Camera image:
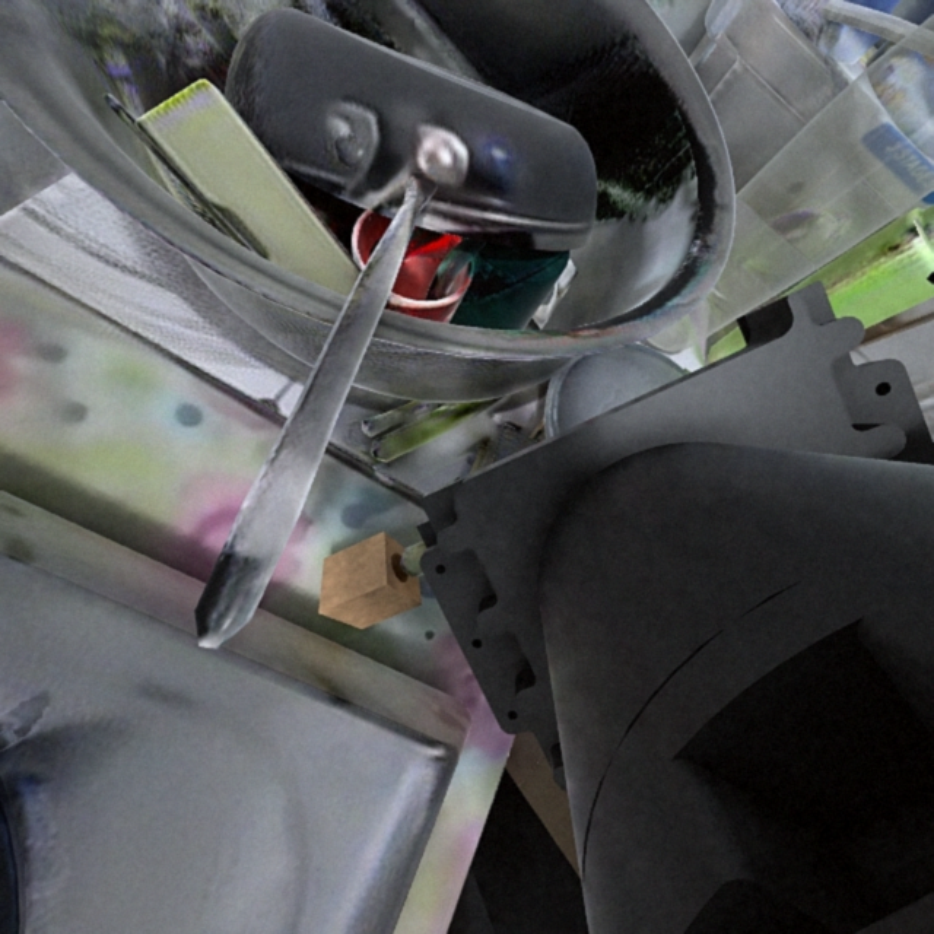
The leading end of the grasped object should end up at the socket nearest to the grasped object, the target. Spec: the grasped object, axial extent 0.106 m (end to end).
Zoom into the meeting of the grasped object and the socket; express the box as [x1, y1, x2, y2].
[310, 510, 460, 660]
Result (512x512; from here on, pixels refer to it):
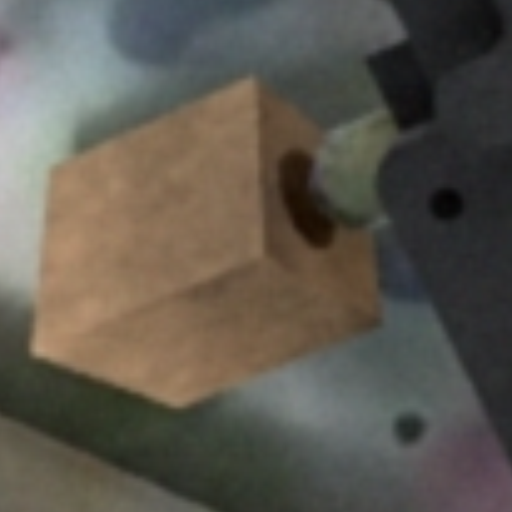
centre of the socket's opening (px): (307, 197)
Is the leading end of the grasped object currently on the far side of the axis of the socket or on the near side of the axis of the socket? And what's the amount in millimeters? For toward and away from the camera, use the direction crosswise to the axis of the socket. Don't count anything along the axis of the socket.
1.6 mm to the near side
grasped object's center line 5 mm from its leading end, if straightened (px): (348, 181)
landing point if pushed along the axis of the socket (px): (303, 200)
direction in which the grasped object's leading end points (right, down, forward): [-0.90, 0.42, 0.14]
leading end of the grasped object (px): (319, 193)
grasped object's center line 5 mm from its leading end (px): (348, 181)
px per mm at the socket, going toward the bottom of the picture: 6.5
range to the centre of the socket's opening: 18.8 cm
